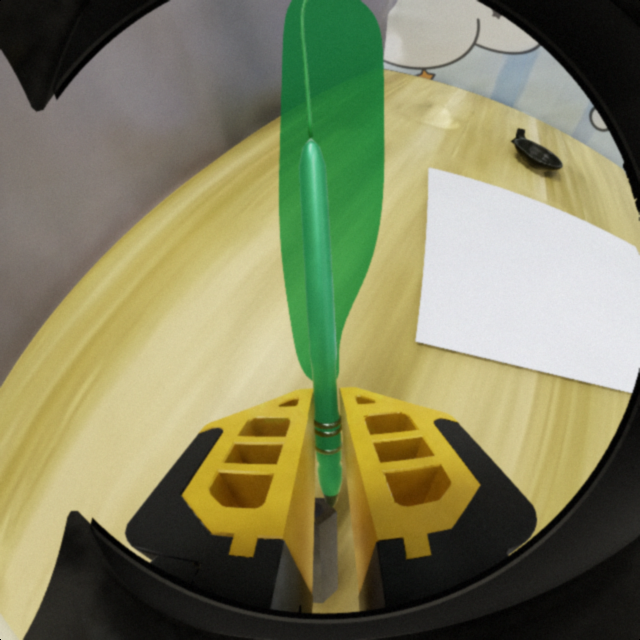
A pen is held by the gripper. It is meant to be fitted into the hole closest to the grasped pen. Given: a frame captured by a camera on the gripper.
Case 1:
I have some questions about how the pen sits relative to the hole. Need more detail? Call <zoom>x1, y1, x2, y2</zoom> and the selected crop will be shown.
<zoom>260, 410, 390, 540</zoom>
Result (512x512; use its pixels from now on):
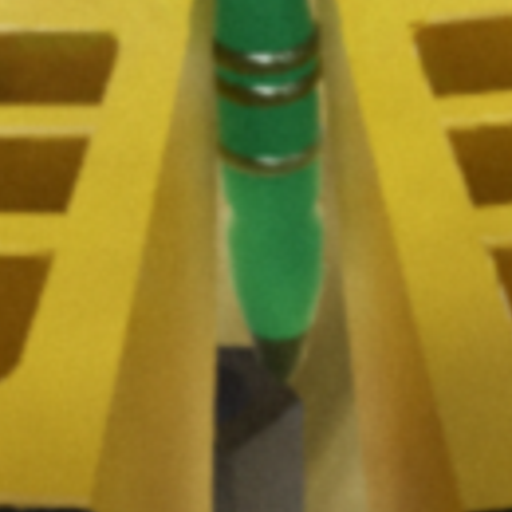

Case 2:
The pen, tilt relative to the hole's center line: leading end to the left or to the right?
Right

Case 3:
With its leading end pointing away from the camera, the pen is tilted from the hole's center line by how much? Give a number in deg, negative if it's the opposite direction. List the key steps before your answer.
Leading end at (282, 379)
30 mm back along its center line: (269, 139)
If it were straight, that would be at (276, 106)
The difference has a component of 26.3 px nearer to the camera
At about 4.42 px/mm, that's 26.3 / 4.42 = 6.0 mm
Its rear end leans asin(6.0 / 30) = 12° that way, so its leading end points further from the camera
So: +12

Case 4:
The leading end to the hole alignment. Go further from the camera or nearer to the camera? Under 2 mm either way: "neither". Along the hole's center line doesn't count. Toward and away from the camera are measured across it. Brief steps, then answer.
Leading end at (282, 379), hole at (189, 394)
Gap along the axis ≈ 3.2 mm
Pushed straight in, it lands at (283, 405)
Its miss has a component of 14.5 px nearer to the camera
Scale that way ≈ 5.59 px/mm
Offset = 14.5 / 5.59 = 2.6 mm
So: Further
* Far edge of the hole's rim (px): (190, 361)
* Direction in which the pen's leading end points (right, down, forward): [0.06, 0.98, 0.21]
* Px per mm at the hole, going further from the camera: 5.5
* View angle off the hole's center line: 55°
